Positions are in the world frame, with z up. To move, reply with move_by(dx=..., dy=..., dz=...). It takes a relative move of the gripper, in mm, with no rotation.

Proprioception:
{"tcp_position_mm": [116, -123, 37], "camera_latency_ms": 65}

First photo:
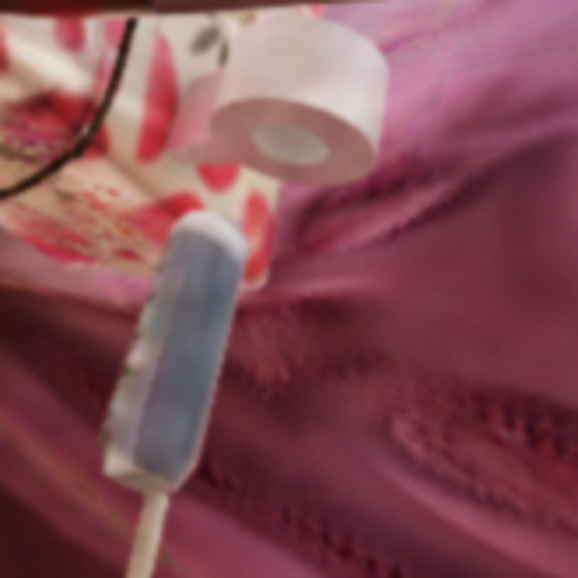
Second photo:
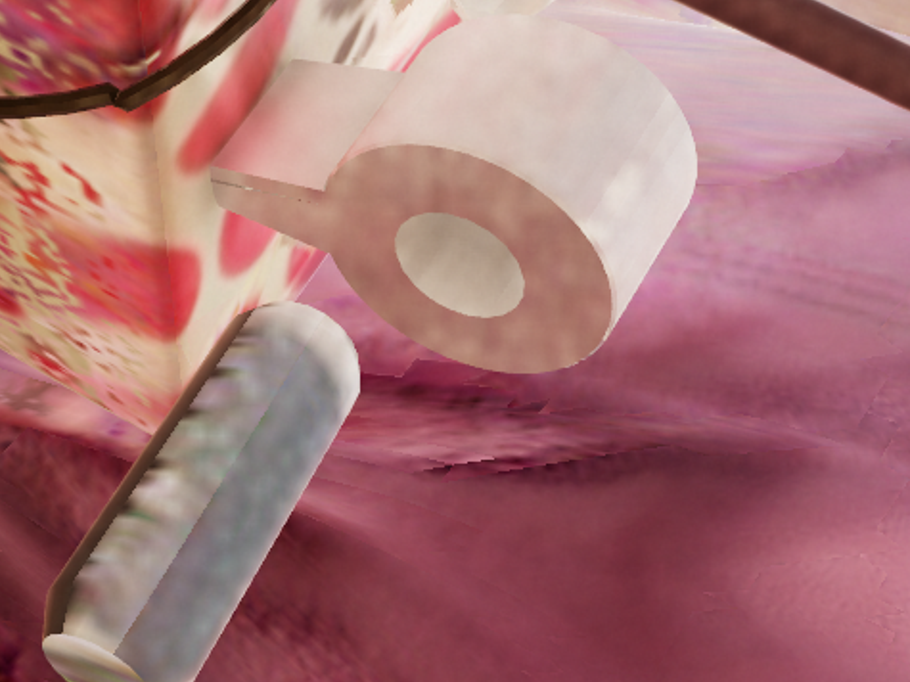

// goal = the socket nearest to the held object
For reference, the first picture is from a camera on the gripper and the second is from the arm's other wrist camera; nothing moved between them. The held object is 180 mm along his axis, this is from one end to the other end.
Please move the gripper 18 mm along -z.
move_by(dx=0, dy=0, dz=-18)
